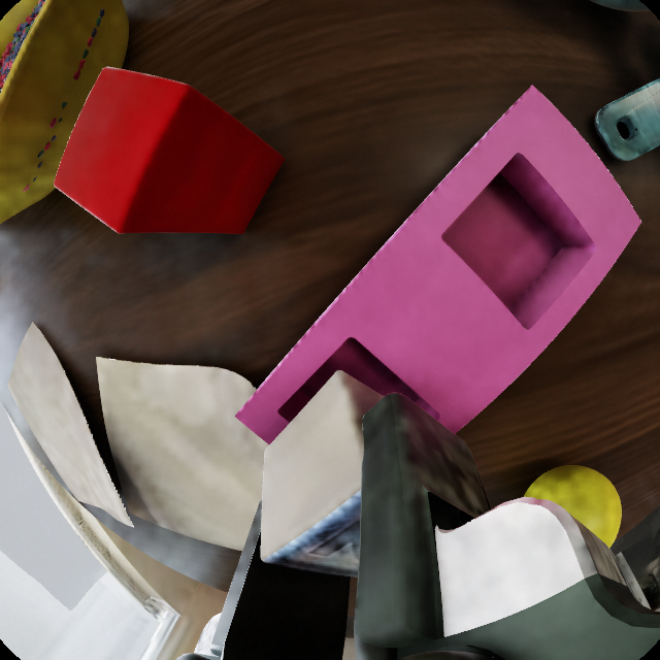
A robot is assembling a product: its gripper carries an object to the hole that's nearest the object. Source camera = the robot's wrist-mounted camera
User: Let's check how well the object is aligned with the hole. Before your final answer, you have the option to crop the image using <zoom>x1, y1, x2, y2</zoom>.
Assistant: <zoom>200, 270, 510, 580</zoom>
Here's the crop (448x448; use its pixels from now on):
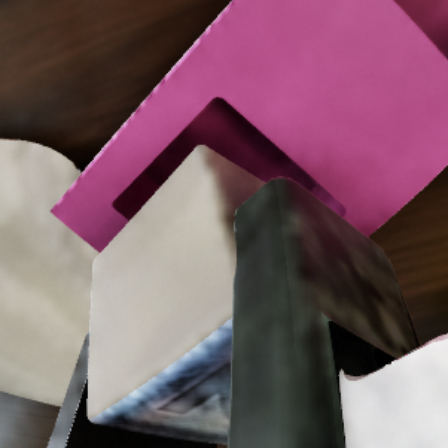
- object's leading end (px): (214, 243)
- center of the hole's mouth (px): (227, 210)
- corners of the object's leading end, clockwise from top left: (197, 138), (329, 219), (225, 314), (91, 260)
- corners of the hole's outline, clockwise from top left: (216, 92), (349, 210), (234, 301), (109, 205)
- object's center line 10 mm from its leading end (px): (227, 289)
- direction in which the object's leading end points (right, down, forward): [-0.14, -0.39, 0.91]
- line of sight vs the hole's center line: 31°
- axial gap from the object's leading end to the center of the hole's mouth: 7.1 mm
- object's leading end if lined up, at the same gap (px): (223, 233)
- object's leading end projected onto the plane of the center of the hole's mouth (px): (218, 219)

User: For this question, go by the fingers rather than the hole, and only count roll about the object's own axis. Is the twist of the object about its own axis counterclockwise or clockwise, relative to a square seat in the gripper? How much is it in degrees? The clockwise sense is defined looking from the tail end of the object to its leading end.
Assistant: counterclockwise, 1°

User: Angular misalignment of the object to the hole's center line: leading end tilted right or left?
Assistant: left

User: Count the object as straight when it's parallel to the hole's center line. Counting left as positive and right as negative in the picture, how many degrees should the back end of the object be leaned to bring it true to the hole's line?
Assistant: 18°

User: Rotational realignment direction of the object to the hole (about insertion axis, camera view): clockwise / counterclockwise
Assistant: clockwise

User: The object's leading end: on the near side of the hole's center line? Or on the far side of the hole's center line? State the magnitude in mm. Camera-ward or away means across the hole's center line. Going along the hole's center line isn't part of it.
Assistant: far side, 2.0 mm

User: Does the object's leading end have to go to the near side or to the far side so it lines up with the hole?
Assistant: near side

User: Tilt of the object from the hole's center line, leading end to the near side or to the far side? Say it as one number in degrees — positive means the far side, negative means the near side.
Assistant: -6
